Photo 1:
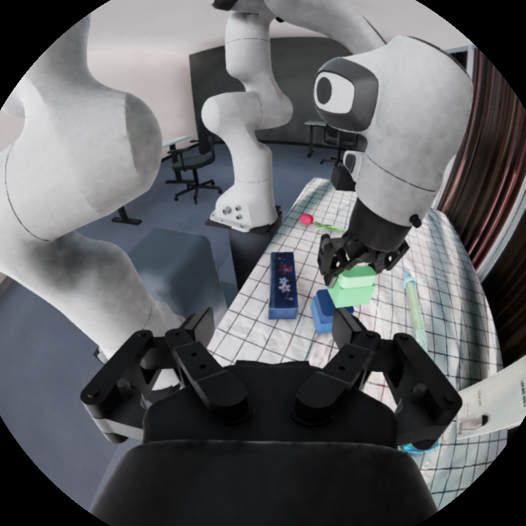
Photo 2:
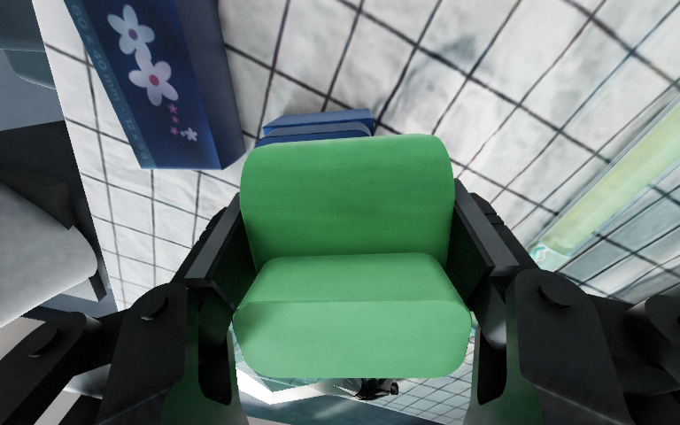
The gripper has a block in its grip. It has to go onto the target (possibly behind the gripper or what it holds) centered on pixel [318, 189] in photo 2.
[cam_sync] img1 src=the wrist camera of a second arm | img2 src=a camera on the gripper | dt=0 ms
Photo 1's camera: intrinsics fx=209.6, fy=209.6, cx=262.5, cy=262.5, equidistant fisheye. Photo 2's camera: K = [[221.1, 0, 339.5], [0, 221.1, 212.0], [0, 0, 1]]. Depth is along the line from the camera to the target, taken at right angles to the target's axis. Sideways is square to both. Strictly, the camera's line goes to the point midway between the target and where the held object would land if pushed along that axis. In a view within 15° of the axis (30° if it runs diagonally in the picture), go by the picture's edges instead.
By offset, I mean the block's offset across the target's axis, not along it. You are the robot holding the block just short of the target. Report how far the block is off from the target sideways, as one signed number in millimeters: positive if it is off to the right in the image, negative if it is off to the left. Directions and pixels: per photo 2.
+16.2 mm

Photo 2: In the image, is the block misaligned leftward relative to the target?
No

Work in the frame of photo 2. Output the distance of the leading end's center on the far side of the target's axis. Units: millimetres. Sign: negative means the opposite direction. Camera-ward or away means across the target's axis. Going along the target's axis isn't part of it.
-3.3

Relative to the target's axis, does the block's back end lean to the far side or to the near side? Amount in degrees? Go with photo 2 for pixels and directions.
11° to the near side

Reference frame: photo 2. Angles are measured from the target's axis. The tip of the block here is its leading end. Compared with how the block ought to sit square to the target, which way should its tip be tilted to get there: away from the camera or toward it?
Toward it
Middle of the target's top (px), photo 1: [335, 301]
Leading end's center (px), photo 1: [346, 293]
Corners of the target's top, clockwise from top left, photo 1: [315, 289], [345, 286], [355, 312], [323, 317]
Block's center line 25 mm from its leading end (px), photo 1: [349, 282]
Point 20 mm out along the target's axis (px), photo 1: [337, 294]
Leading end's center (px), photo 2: [348, 207]
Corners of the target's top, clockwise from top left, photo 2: [249, 137], [374, 128], [374, 231], [278, 234]
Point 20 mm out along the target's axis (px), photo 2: [313, 208]
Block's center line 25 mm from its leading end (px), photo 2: [347, 232]
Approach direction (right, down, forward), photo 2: [0.06, -0.54, 0.84]
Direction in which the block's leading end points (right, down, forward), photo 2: [0.05, -0.37, 0.93]
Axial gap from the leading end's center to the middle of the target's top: 19.2 mm
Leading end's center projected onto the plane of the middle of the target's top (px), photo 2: [349, 189]
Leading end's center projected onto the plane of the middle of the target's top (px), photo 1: [343, 300]
